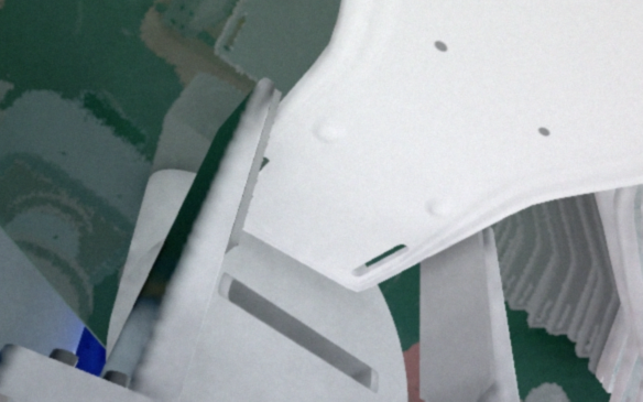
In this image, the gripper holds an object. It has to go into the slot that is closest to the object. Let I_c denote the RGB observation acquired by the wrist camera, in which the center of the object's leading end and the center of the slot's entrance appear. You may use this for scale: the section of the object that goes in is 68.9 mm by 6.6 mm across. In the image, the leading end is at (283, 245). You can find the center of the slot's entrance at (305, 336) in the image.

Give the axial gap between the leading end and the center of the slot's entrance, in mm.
15
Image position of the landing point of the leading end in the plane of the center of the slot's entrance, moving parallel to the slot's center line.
(254, 261)
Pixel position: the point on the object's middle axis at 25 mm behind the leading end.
(330, 210)
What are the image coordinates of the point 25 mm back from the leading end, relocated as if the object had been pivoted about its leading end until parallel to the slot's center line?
(337, 214)
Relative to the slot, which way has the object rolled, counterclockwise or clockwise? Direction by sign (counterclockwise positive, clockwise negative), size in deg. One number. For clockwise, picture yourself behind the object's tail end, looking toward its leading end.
2
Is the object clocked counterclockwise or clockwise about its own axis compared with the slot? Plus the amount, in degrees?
2 deg counterclockwise
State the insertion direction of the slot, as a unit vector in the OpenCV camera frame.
[-0.67, 0.45, 0.59]
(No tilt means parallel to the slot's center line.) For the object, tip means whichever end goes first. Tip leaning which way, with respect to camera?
Away from the camera.
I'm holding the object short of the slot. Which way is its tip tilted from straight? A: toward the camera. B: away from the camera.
B
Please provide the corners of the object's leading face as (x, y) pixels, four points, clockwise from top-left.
(204, 191), (356, 278), (355, 294), (199, 206)
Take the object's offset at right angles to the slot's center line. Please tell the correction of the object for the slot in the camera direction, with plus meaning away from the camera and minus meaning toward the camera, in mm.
+8 mm
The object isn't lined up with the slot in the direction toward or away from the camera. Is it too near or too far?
Too near
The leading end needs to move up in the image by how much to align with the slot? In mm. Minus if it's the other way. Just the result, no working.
-31
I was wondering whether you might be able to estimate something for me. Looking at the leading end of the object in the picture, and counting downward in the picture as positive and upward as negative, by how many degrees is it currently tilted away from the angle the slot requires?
+4°
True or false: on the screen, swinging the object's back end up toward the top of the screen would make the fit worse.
True
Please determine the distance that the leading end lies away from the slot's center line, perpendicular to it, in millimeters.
32
